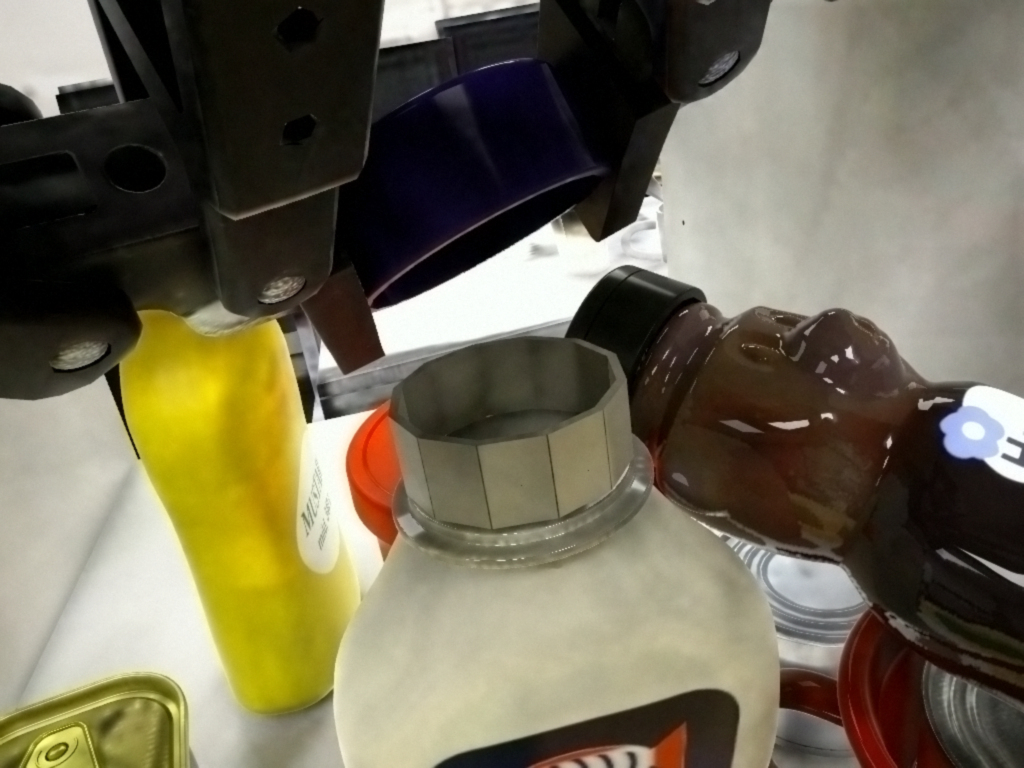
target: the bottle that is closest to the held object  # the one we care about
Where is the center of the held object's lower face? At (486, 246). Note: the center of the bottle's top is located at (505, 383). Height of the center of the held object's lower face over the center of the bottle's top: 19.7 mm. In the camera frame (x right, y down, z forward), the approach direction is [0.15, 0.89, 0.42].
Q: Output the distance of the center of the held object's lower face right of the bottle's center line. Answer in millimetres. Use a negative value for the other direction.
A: 1
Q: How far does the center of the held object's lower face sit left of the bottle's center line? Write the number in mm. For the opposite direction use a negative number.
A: -1
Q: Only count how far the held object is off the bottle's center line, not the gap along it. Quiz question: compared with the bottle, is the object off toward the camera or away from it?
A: Away from it
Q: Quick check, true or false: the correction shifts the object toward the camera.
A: True
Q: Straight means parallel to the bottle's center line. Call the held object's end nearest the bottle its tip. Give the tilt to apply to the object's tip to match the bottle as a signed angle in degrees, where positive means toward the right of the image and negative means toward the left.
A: -19°
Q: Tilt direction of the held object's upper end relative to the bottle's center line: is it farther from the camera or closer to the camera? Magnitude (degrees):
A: farther, 23°
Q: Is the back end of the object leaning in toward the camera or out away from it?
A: away
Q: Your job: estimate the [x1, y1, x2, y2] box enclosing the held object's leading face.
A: [357, 171, 614, 315]
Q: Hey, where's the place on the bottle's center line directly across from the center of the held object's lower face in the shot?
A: (484, 254)
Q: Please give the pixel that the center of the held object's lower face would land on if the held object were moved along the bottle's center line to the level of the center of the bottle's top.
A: (507, 372)
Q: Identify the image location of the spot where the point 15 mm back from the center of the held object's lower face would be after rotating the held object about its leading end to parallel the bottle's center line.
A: (468, 137)
